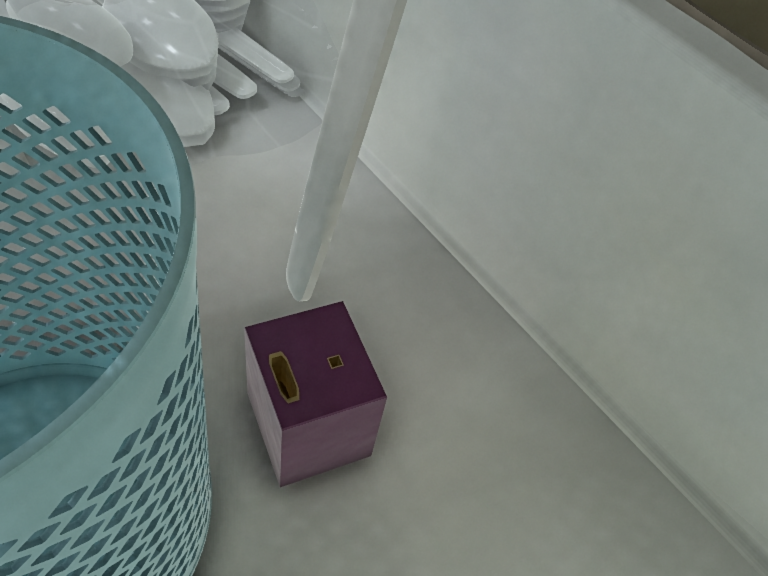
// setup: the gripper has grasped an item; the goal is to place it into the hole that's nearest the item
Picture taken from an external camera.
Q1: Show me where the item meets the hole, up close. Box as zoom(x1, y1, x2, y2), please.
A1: zoom(110, 120, 430, 440)
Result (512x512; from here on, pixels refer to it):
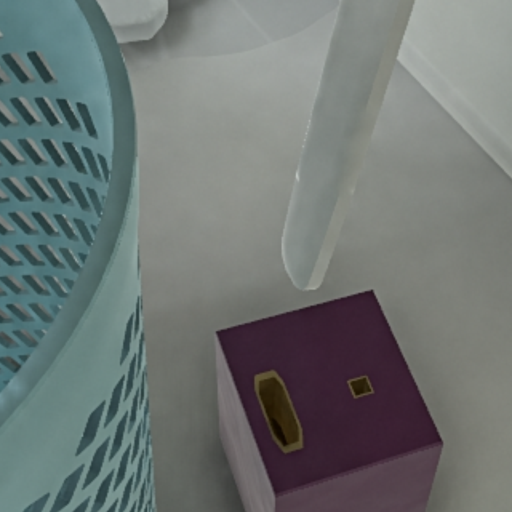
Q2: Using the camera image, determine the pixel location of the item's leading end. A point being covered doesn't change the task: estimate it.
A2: (296, 277)
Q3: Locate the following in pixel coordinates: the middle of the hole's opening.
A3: (278, 410)
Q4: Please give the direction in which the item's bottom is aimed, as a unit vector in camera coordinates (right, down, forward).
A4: [-0.29, 0.76, 0.58]
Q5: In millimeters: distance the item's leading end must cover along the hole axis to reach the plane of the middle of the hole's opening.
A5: 35 mm
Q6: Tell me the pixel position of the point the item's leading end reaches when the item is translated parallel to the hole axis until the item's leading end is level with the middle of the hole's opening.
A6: (289, 417)
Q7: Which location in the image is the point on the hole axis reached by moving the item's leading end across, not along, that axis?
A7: (283, 269)
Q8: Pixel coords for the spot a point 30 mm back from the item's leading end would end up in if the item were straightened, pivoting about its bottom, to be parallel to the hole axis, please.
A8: (304, 105)
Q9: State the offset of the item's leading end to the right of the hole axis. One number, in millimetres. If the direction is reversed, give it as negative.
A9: 2
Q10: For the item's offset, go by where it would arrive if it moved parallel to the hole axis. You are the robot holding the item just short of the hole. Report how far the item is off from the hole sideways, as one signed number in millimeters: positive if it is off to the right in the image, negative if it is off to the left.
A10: +2 mm
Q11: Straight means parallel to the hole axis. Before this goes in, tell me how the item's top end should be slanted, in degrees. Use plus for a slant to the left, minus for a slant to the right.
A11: +11°
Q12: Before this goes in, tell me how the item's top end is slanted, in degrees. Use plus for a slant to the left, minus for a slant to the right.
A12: -11°
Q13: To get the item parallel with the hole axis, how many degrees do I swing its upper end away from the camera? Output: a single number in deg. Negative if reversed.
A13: -15
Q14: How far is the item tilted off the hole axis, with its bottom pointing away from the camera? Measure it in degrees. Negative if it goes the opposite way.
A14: -15
